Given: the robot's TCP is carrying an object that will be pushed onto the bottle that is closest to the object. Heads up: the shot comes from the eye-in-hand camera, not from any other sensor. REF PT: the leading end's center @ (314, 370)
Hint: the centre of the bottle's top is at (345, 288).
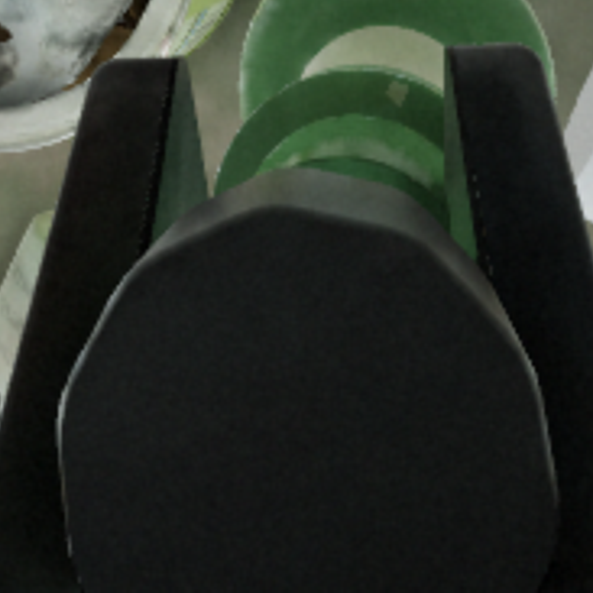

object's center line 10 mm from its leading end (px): (303, 437)
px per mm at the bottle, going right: 13.2
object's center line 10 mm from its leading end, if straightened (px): (289, 461)
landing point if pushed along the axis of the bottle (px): (348, 244)
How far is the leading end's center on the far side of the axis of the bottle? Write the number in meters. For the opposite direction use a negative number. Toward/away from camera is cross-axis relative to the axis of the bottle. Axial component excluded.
-0.0033
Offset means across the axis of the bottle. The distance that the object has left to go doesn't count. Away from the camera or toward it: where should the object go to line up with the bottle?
Away from it
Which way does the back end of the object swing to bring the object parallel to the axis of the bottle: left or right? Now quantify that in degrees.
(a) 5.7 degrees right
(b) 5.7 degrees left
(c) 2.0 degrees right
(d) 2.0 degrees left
d
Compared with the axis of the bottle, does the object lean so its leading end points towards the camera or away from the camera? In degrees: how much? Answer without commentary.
7.3 degrees away
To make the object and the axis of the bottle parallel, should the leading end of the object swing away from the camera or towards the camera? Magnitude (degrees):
7.3 degrees towards
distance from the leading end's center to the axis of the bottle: 0.0033 m
